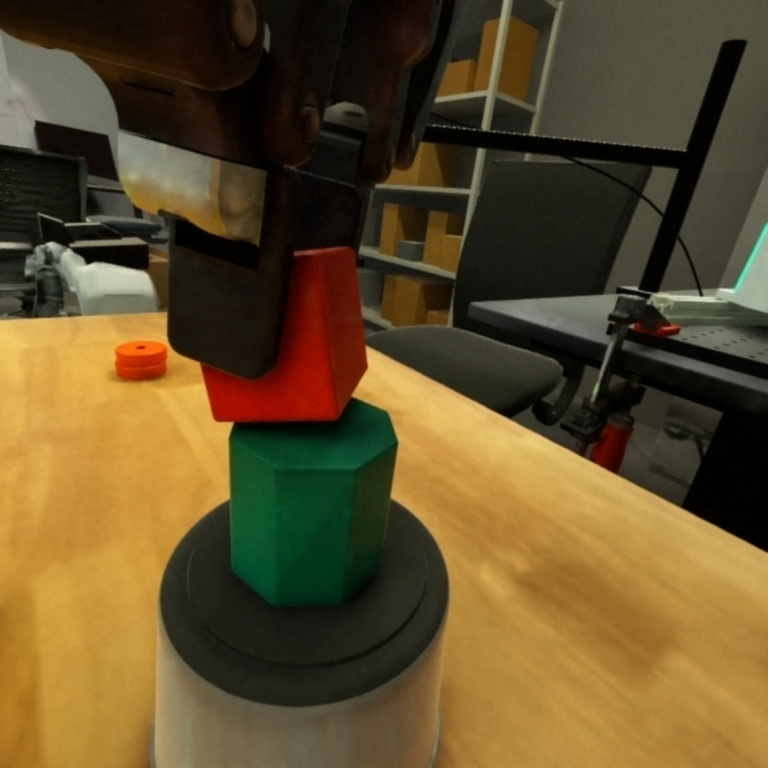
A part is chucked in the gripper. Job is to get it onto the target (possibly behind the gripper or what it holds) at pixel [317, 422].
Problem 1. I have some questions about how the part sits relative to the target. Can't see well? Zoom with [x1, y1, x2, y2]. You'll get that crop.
[60, 210, 450, 600]
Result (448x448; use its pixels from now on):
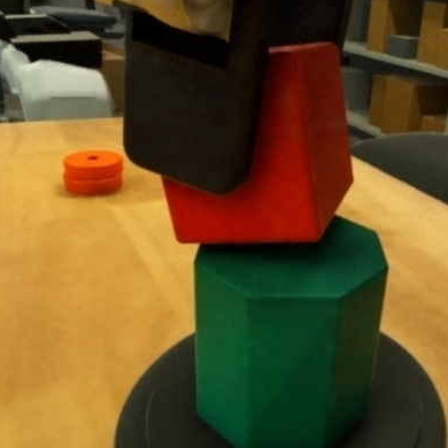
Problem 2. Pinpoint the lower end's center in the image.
(275, 211)
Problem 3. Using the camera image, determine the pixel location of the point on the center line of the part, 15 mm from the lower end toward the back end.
(263, 142)
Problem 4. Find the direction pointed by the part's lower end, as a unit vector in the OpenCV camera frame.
[0.09, 0.94, 0.33]
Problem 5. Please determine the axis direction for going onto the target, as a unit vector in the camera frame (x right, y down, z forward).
[-0.11, 0.92, 0.38]
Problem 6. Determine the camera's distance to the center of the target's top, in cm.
10.3 cm
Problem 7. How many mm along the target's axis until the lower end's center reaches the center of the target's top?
4.0 mm
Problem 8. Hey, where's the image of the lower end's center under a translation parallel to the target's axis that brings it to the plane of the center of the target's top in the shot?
(274, 228)
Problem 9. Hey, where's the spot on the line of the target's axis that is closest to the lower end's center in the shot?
(296, 226)
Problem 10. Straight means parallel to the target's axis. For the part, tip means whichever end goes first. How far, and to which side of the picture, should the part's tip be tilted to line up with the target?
11° to the left
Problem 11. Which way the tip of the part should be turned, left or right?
It should be turned to the left.
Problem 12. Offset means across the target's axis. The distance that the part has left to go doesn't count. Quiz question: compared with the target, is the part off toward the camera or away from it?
Away from it
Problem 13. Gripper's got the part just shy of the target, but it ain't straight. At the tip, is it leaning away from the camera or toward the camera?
Toward
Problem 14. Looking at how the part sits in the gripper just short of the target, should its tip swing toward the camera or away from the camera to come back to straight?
Its tip should swing 5° away from the camera.
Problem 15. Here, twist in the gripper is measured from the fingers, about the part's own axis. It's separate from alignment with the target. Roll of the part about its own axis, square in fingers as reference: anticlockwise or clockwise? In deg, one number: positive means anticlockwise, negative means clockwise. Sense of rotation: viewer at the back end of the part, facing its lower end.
7
